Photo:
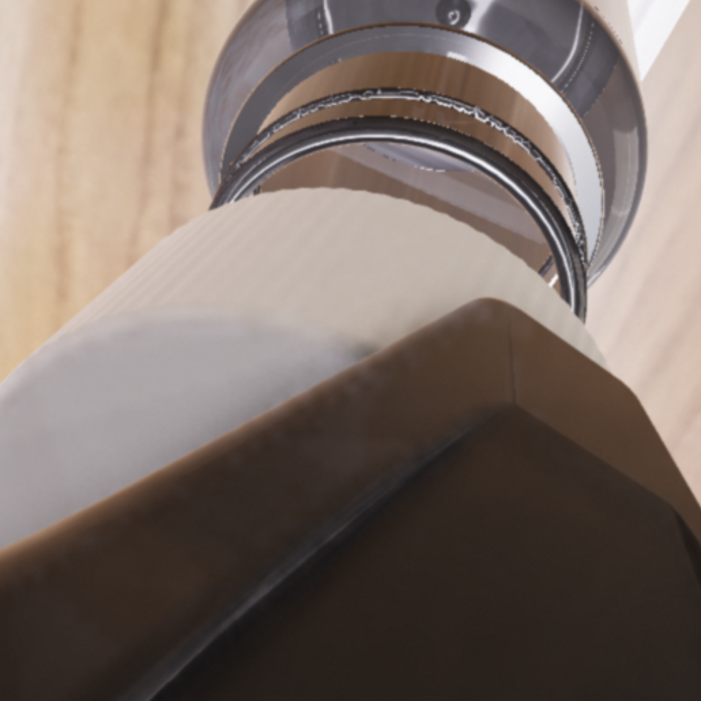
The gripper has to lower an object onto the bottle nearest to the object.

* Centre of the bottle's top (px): (384, 306)
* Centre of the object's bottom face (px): (347, 454)
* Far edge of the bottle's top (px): (347, 458)
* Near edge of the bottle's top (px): (427, 125)
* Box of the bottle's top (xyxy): [190, 120, 587, 463]
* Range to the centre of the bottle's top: 10.2 cm
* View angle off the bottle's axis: 32°
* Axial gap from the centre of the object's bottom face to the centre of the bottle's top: 22.9 mm
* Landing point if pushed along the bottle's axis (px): (389, 280)
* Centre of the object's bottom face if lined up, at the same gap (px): (341, 483)
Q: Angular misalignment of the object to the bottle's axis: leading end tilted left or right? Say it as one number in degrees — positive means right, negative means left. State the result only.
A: 9
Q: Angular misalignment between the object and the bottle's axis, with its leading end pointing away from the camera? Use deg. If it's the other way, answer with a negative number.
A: 6
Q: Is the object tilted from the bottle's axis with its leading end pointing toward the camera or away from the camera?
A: Away
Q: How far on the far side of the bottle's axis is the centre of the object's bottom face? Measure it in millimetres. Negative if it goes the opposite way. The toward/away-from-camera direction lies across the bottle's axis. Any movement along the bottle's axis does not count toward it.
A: -2.5
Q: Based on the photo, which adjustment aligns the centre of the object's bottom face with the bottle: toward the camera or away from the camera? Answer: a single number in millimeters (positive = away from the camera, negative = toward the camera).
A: 2.5
